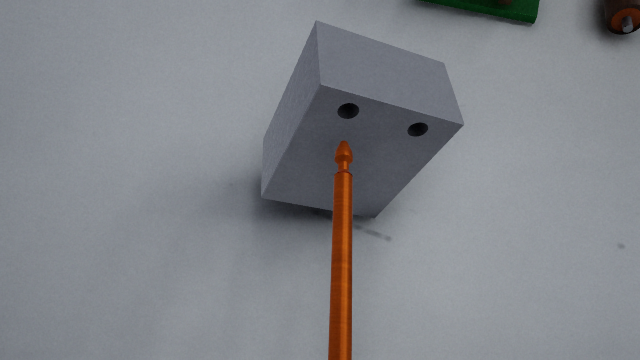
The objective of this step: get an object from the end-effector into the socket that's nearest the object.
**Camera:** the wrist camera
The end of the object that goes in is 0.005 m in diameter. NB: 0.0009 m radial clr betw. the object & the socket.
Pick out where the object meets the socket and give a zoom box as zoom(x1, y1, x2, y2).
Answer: zoom(220, 50, 430, 260)
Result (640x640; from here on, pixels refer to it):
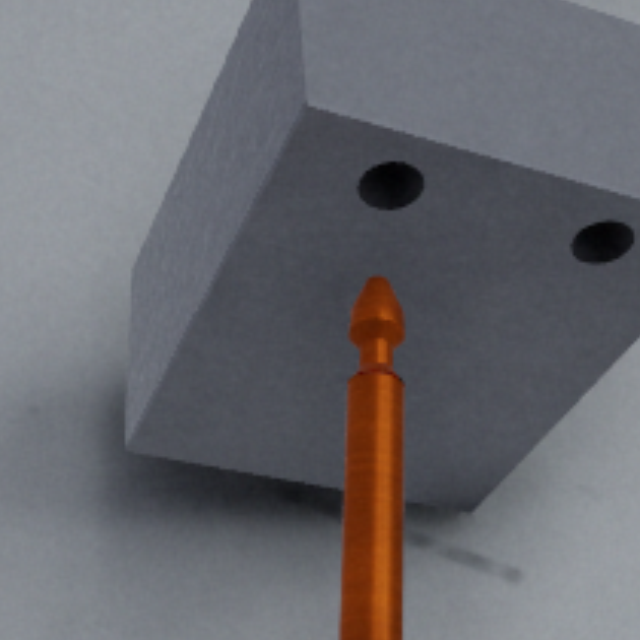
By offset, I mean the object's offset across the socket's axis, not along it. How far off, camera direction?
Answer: 4 mm too close to the camera.
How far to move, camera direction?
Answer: 4 mm away from the camera.
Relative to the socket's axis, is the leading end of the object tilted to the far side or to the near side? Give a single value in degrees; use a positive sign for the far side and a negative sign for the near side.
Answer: -3
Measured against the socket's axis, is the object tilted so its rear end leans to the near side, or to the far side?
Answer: far side
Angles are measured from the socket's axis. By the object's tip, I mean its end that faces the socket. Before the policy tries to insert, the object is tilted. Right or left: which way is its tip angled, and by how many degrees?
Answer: Right, 6 degrees
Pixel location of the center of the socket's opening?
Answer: [391, 186]
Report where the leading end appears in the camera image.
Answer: [377, 280]
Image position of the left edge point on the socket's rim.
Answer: [357, 190]
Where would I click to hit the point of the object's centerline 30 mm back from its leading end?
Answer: [372, 580]
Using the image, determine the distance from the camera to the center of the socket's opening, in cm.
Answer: 13.6 cm
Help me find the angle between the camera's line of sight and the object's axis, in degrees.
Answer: 53°
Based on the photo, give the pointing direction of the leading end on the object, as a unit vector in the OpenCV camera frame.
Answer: [0.04, -0.85, 0.53]
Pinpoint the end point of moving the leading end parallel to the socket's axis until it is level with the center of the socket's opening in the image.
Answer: [364, 157]
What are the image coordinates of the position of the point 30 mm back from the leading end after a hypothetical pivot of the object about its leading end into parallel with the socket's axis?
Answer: [408, 569]
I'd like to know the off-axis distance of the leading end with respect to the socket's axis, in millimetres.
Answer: 5 mm
